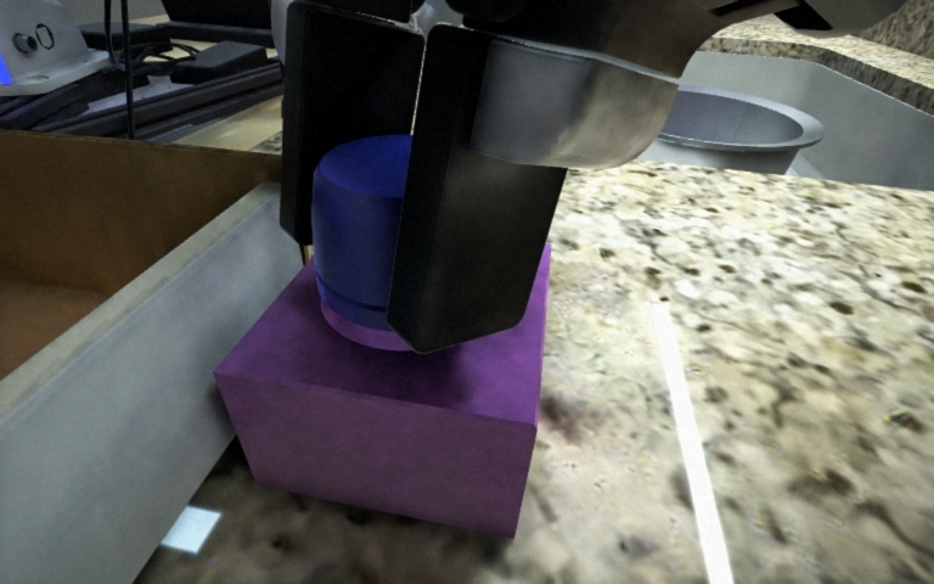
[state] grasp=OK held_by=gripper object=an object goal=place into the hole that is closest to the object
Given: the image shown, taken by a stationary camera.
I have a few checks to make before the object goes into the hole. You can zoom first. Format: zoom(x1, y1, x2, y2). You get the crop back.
zoom(240, 80, 660, 500)
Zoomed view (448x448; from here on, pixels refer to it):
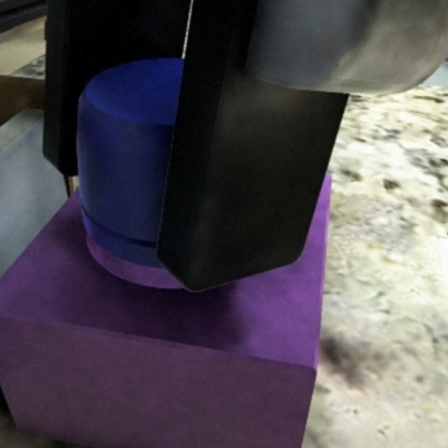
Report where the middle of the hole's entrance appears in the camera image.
[179, 226]
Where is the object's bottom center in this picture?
[181, 211]
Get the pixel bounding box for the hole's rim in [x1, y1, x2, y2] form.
[86, 180, 269, 288]
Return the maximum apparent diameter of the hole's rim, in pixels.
183 px
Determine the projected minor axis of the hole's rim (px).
107 px
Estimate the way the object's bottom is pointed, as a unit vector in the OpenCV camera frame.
[-0.04, 0.80, 0.60]
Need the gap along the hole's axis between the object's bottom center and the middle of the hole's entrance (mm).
6.5 mm
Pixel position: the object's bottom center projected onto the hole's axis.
[178, 197]
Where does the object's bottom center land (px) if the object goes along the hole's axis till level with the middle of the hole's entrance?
[182, 241]
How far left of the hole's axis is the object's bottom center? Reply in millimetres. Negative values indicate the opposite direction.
-0.5
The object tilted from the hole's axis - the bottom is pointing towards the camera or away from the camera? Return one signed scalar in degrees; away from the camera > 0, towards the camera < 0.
0
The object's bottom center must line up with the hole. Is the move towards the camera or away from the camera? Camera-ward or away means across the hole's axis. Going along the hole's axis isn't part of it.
Away
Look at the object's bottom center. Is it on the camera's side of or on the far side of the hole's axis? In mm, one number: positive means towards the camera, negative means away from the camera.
4.4
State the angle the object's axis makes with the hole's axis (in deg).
0 deg
